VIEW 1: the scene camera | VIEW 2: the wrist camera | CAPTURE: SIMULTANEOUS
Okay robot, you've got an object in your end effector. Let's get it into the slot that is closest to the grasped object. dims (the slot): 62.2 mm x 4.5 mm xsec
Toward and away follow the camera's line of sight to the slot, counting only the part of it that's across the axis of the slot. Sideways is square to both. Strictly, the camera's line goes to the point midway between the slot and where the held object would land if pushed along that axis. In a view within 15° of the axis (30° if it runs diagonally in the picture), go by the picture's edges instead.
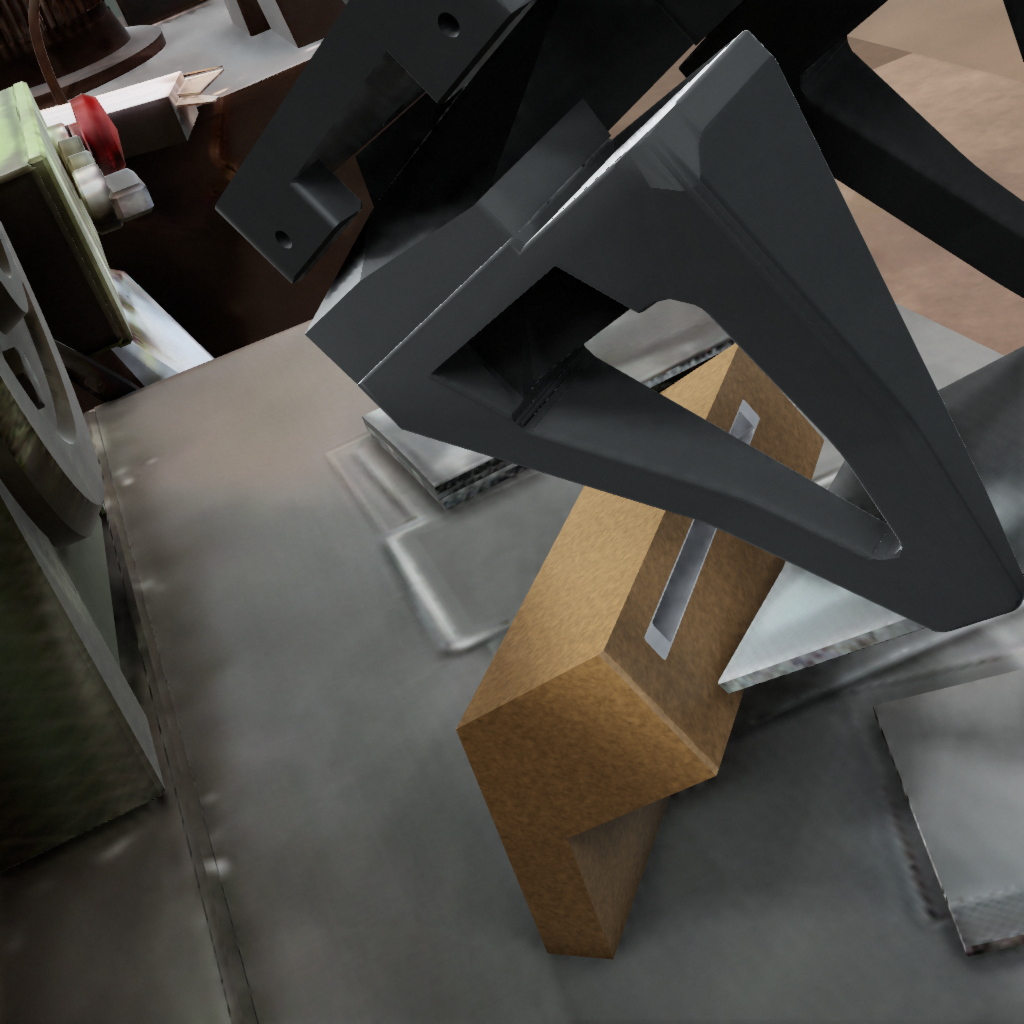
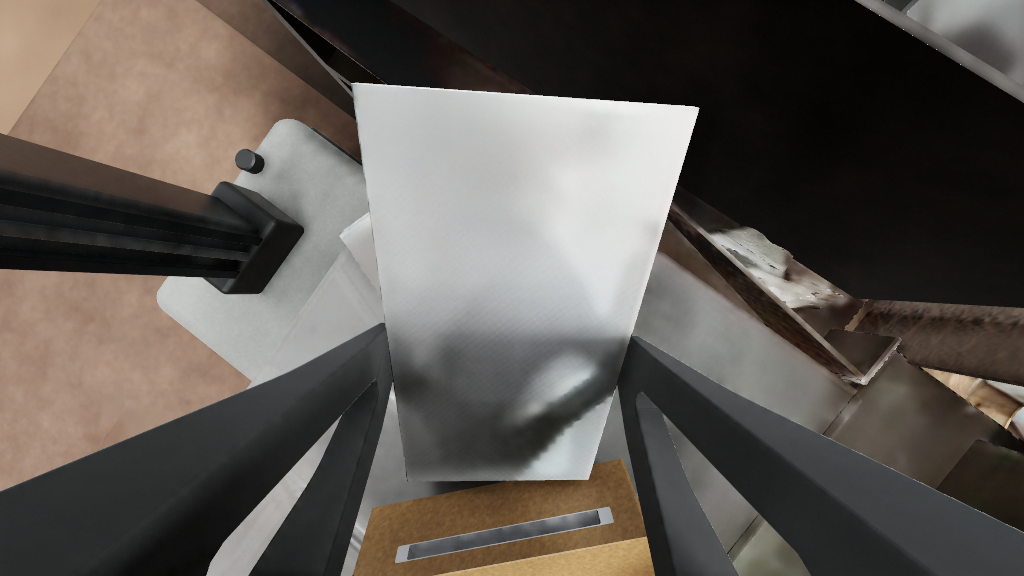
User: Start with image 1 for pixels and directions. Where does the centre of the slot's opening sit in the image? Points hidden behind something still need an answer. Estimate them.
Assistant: [708, 516]
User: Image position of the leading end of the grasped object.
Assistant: [800, 552]
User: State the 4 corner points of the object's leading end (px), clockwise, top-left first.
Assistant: [862, 429], [872, 440], [730, 693], [718, 681]
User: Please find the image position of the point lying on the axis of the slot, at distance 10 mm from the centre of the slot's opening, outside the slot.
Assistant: [753, 490]
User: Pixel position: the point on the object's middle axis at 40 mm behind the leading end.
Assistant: [979, 474]
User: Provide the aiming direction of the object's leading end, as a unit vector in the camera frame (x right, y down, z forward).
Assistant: [-0.48, 0.30, 0.82]
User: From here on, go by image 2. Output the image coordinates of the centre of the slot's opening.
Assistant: [502, 534]
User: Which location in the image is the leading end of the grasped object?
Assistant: [499, 476]
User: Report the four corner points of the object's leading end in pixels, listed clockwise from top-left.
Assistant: [409, 473], [586, 471], [588, 479], [407, 481]
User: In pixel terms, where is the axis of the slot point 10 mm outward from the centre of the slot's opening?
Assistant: [494, 516]
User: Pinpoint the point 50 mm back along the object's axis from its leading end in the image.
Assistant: [508, 366]
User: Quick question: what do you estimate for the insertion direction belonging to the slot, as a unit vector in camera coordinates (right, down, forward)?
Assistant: [0.23, 0.87, 0.45]
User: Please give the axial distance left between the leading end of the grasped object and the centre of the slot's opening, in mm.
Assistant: 9.8 mm
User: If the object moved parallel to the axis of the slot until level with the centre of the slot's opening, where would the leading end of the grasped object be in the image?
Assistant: [506, 494]
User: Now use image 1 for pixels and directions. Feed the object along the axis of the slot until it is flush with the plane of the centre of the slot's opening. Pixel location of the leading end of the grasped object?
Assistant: [755, 576]
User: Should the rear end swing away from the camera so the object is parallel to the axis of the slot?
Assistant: yes
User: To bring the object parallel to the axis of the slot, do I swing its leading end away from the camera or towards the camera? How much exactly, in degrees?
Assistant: towards, 17.3°
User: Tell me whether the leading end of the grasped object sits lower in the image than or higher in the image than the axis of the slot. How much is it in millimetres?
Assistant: lower, 12.7 mm
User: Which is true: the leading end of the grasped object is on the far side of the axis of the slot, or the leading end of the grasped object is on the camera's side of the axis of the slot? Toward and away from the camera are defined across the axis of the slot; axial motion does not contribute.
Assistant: far side
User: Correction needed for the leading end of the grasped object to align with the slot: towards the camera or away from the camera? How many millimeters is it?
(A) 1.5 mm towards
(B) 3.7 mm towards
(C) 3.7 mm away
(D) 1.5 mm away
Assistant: B
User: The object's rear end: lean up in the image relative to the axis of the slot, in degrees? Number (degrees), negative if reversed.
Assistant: -2.2
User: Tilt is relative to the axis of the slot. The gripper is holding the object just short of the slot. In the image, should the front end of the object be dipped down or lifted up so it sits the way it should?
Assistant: down
